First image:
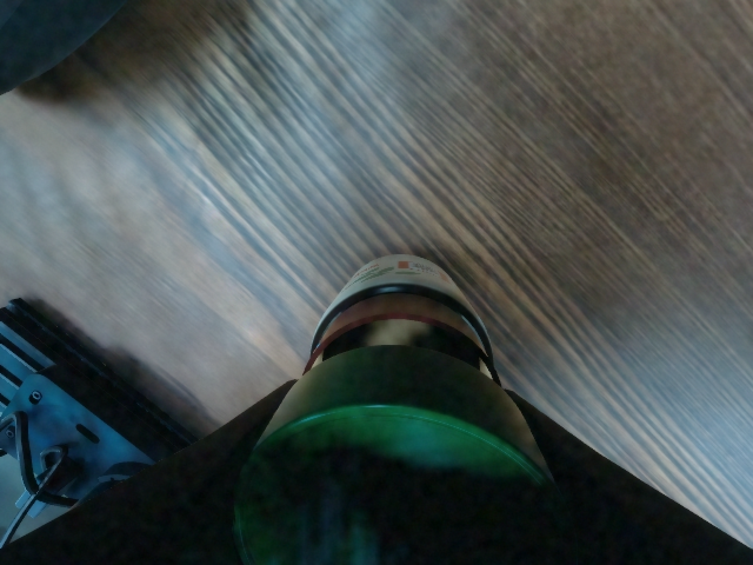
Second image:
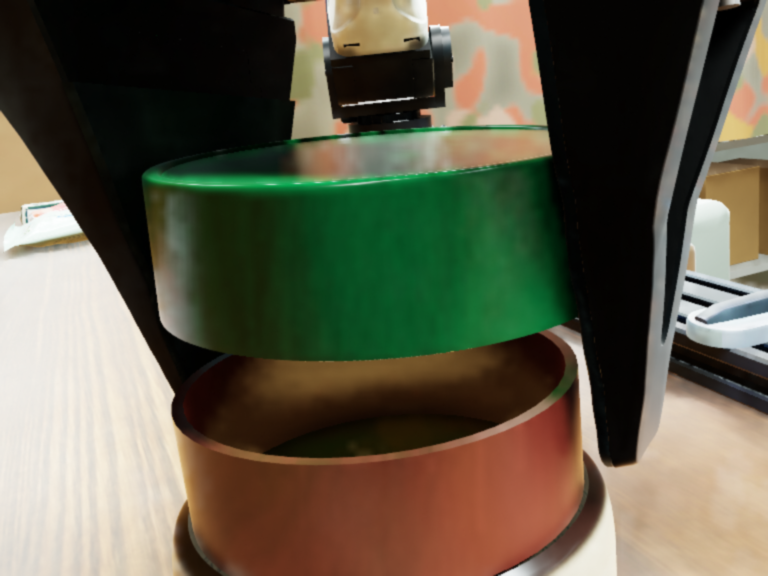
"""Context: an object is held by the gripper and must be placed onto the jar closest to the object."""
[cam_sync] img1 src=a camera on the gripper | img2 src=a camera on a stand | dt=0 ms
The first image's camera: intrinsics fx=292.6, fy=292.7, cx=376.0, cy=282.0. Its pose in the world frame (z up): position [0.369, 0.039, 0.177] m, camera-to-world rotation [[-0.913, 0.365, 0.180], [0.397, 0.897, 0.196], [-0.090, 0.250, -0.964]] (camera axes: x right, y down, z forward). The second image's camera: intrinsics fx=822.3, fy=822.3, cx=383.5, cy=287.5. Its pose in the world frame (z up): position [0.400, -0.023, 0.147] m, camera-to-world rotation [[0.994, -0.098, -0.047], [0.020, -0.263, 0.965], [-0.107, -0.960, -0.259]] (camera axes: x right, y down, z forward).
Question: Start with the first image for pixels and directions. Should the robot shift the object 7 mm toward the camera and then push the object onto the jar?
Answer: Yes. It's already straight, so go ahead.
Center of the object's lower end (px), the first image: (397, 462)
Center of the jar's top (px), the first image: (398, 409)
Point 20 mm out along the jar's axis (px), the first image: (396, 469)
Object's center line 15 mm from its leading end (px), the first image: (393, 523)
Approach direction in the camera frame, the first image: [0.09, -0.25, 0.96]
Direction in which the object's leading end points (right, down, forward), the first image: [0.12, -0.26, 0.96]
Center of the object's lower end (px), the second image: (385, 283)
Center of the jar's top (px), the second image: (373, 369)
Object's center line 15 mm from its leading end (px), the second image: (377, 185)
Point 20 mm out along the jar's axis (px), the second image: (358, 237)
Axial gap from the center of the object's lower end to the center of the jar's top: 11 mm
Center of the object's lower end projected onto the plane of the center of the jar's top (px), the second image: (393, 352)
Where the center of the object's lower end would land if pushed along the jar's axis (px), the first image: (398, 430)
